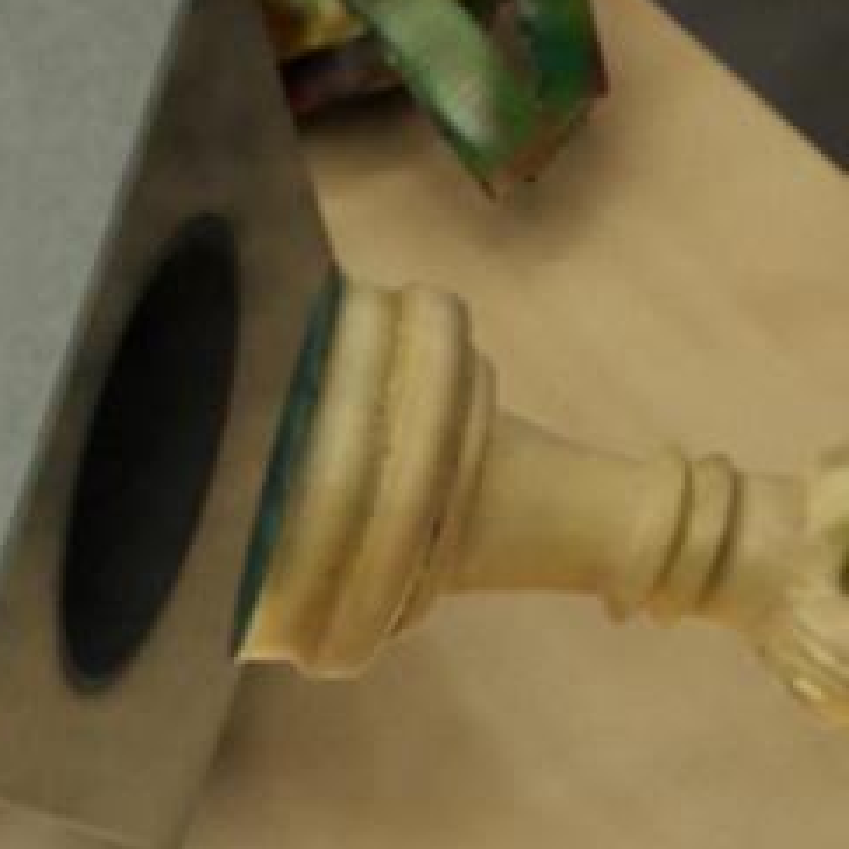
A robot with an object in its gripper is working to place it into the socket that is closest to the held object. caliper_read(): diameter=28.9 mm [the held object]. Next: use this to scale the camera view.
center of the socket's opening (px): (153, 465)
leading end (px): (278, 469)
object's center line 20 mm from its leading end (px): (568, 522)
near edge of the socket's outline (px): (83, 452)
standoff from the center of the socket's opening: 9 mm
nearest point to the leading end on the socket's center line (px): (268, 489)
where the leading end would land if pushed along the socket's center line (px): (163, 446)
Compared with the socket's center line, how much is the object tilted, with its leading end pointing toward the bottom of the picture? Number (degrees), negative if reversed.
1
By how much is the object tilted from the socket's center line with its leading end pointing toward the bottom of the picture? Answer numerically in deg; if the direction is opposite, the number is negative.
1
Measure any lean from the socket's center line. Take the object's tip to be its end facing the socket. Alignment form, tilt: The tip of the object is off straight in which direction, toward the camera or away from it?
The tip is off straight by 16° toward the camera.
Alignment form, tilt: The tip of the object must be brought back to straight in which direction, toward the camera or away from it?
The tip must be brought back 16° away from the camera.
